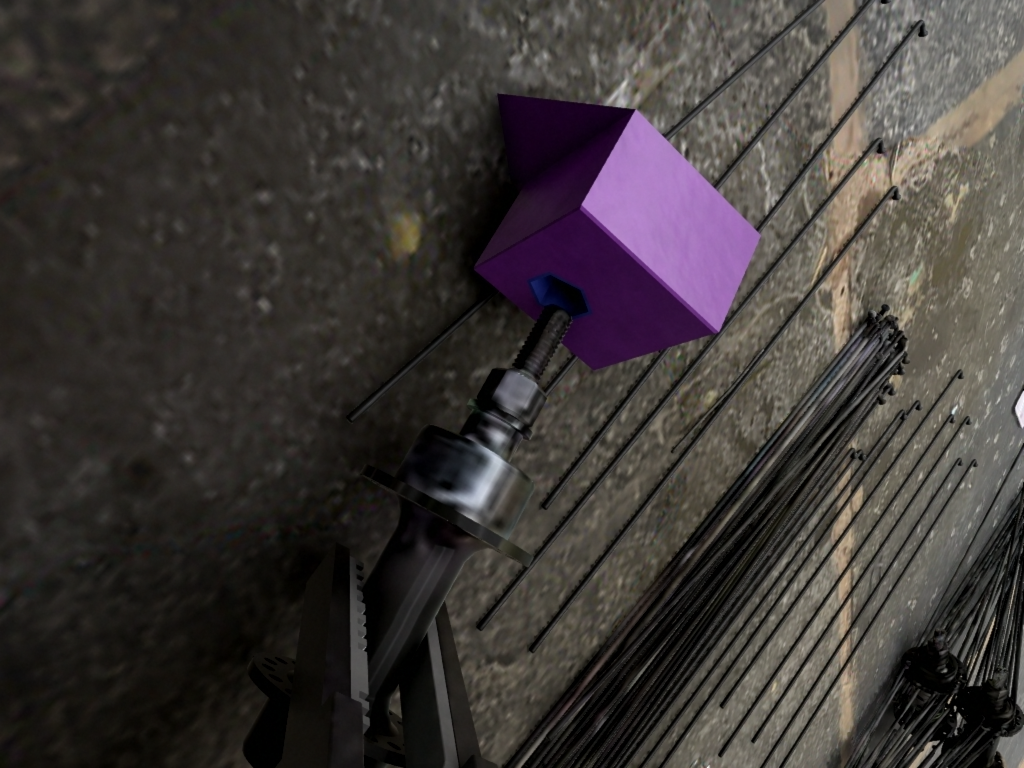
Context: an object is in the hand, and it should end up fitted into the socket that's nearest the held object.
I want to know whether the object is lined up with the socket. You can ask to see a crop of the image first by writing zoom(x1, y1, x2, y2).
zoom(420, 230, 680, 490)
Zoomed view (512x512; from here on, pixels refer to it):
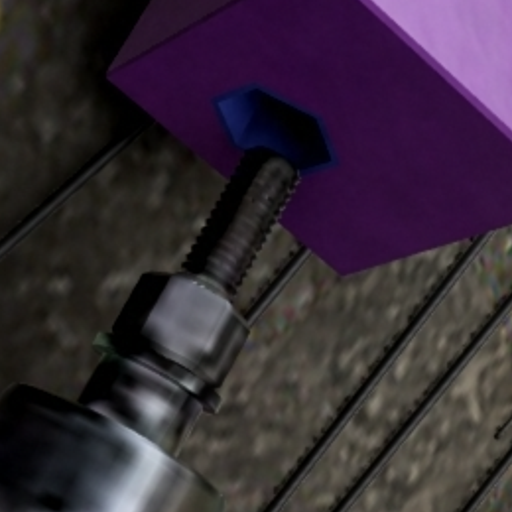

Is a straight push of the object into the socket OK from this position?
Not yet. Swing the object's tail end 15° towards the camera, pivoting on its leading end. Shift the object 1.7 mm left and 1.9 mm towards the camera. Then push it straight in.
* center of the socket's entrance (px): (274, 131)
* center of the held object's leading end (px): (275, 159)
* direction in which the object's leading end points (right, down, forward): [0.48, -0.86, 0.19]
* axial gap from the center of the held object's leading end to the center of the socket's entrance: 2.1 mm
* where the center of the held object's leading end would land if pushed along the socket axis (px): (282, 146)
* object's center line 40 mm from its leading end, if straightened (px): (124, 437)
